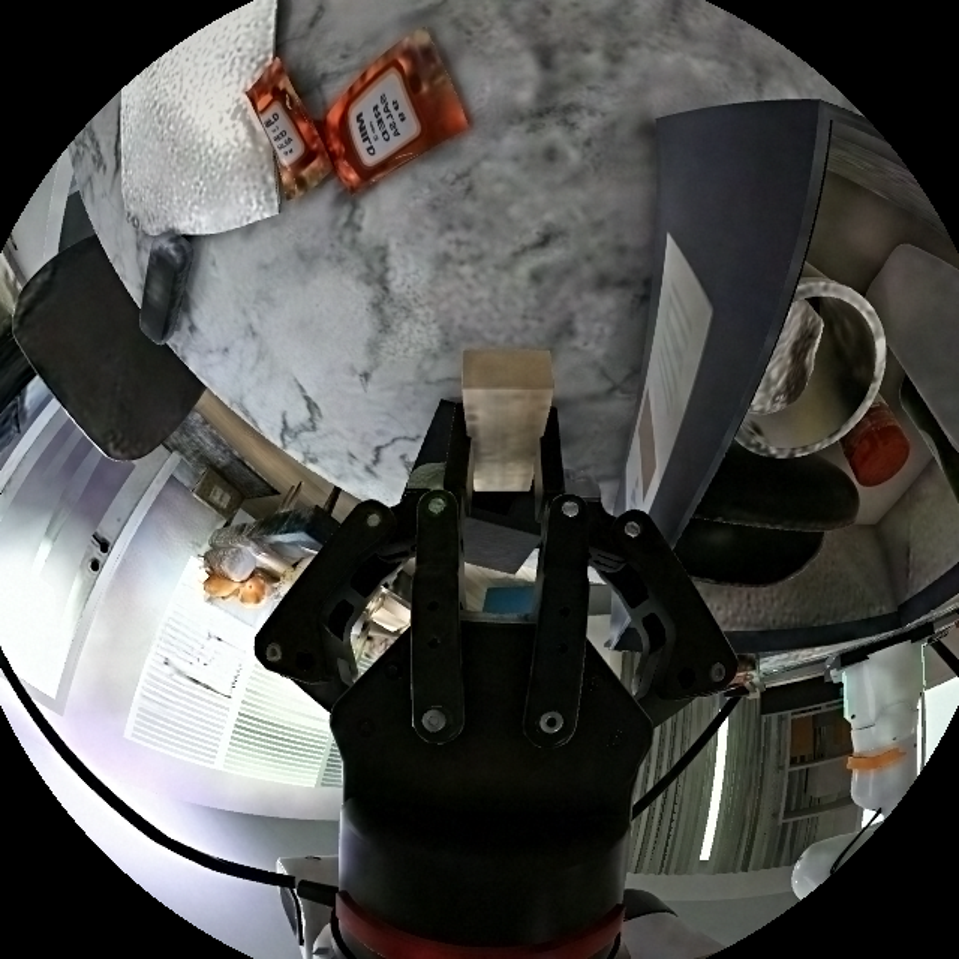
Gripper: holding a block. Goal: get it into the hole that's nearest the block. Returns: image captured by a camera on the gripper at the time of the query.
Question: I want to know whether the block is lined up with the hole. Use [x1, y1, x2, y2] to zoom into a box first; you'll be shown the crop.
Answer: [350, 300, 690, 640]
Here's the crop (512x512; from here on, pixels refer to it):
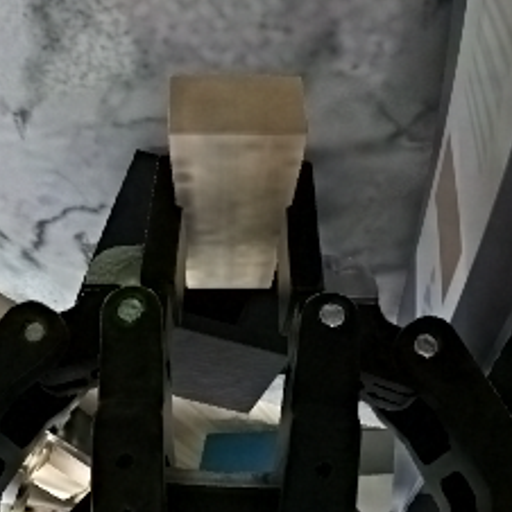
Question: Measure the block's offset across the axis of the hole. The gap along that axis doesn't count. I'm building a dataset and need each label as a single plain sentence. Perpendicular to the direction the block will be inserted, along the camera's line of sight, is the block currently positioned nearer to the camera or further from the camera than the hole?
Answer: It is positioned nearer to the camera.
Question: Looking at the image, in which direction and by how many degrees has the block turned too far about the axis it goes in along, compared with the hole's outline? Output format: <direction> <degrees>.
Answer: counterclockwise 11
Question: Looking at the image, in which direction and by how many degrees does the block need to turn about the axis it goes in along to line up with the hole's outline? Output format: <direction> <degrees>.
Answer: clockwise 11
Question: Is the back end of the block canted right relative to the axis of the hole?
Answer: No
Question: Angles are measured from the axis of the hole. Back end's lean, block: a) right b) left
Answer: b
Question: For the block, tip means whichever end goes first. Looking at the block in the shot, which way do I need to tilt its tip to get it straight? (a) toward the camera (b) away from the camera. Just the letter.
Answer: a
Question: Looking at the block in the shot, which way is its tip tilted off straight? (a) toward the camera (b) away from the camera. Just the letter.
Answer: b
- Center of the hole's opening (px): [211, 297]
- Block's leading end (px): [228, 266]
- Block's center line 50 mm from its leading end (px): [233, 176]
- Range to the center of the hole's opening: 19.3 cm
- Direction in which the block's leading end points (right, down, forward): [0.03, 0.39, 0.92]
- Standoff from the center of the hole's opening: 27.7 mm
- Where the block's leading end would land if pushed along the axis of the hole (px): [210, 312]
